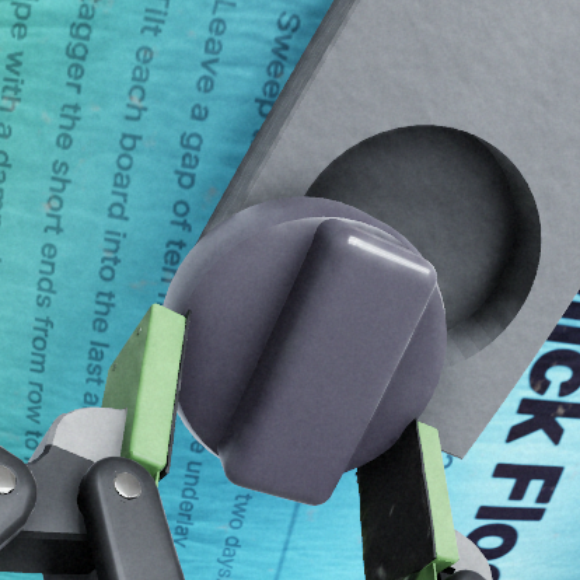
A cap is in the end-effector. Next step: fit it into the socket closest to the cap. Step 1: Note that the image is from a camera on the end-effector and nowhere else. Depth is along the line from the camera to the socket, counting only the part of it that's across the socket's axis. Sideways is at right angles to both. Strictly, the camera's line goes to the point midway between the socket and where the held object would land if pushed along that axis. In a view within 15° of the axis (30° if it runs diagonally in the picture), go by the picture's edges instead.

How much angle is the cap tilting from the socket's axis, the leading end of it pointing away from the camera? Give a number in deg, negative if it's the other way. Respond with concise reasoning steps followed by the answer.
If it were straight, the cap would be seen about 26° from end-on
It's seen about 24° from end-on
Its back end leans 26 - 24 = 2° closer to the camera, so its leading end points farther from the camera
Answer: +2
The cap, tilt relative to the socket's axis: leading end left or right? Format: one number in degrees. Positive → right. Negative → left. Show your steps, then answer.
Leading end at (296, 331)
30 mm back along its center line: (335, 383)
If it were straight, that would be at (313, 397)
The difference has a component of 26.6 px right
At about 5.26 px/mm, that's 26.6 / 5.26 = 5.1 mm
Its back end leans asin(5.1 / 30) = 10° that way, so its leading end points left
Answer: -10
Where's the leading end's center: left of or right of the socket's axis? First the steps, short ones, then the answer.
Leading end at (296, 331), socket at (419, 257)
Gap along the axis ≈ 7.4 mm
Pushed straight in, it lands at (293, 318)
Its miss has a component of 140.1 px left
Scale that way ≈ 4.26 px/mm
Offset = 140.1 / 4.26 = 32.9 mm
Answer: left
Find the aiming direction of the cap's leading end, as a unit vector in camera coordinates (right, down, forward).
[-0.26, -0.16, 0.95]
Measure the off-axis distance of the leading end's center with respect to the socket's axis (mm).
32.9 mm
